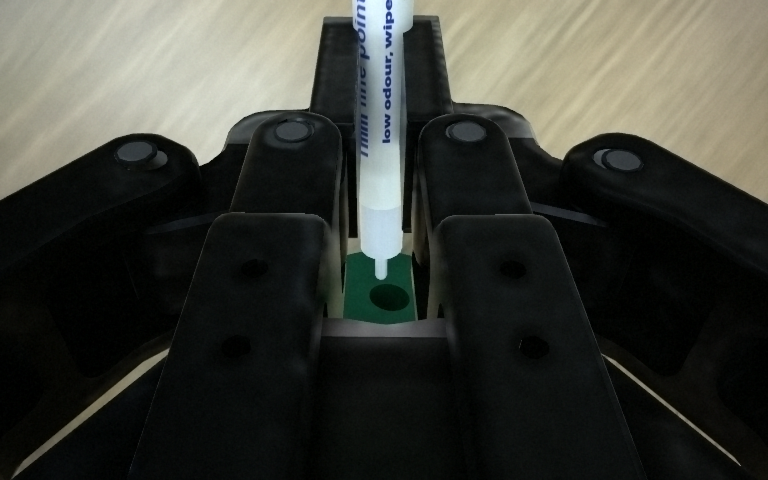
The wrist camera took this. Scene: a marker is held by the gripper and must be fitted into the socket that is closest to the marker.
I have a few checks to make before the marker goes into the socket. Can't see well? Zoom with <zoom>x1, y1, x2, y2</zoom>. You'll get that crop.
<zoom>240, 150, 450, 360</zoom>
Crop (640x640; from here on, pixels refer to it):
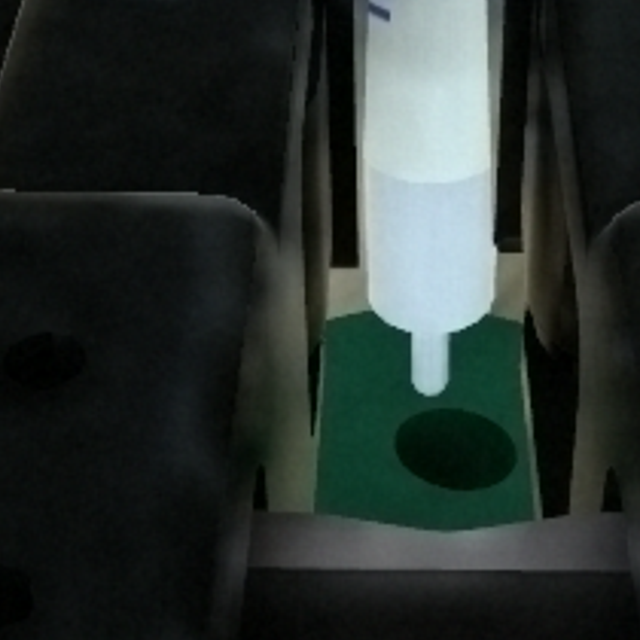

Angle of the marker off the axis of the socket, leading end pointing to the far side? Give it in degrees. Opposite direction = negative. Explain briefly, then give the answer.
Leading end at [430, 391]
30 mm back along its center line: [432, 79]
If it were straight, that would be at [486, 63]
The difference has a component of 20.4 px to the near side
At about 7.02 px/mm, that's 20.4 / 7.02 = 2.9 mm
Its tail end leans asin(2.9 / 30) = 6° that way, so its leading end points to the far side
So: 6

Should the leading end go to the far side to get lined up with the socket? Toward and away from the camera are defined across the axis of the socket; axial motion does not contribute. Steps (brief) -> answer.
Leading end at [430, 391], socket at [455, 448]
Gap along the axis ≈ 7.1 mm
Pushed straight in, it lands at [418, 458]
Its miss has a component of 16.0 px to the near side
Scale that way ≈ 7.92 px/mm
Offset = 16.0 / 7.92 = 2.0 mm
So: yes

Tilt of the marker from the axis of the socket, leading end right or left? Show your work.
Leading end at [430, 391]
30 mm back along its center line: [432, 79]
If it were straight, that would be at [486, 63]
The difference has a component of 49.2 px left
At about 14.24 px/mm, that's 49.2 / 14.24 = 3.5 mm
Its tail end leans asin(3.5 / 30) = 7° that way, so its leading end points right
So: right

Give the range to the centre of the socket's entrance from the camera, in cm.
16.3 cm

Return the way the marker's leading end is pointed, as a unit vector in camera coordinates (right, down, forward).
[-0.01, 0.76, 0.65]
